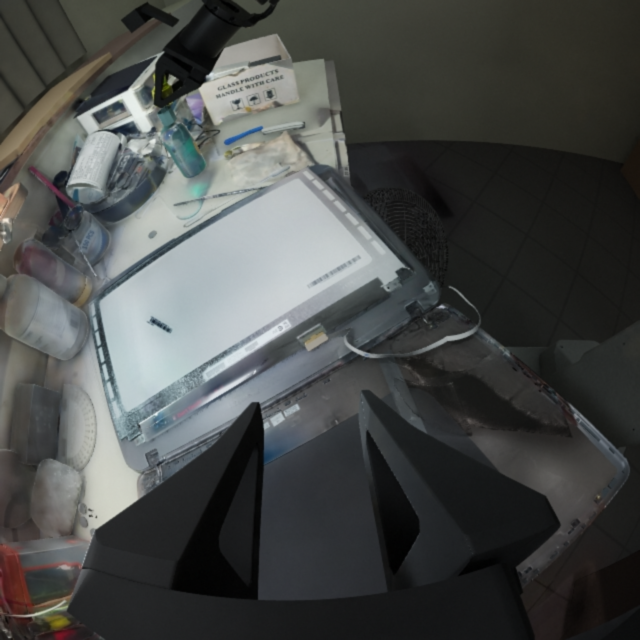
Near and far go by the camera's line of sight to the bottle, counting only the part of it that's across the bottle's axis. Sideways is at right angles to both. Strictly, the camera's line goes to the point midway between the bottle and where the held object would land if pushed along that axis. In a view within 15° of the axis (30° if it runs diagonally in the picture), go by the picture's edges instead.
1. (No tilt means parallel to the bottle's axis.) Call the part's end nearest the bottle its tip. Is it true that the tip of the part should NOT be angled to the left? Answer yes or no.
yes
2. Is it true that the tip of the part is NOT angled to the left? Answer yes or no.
no
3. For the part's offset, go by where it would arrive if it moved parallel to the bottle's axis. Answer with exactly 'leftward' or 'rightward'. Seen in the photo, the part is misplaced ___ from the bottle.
rightward
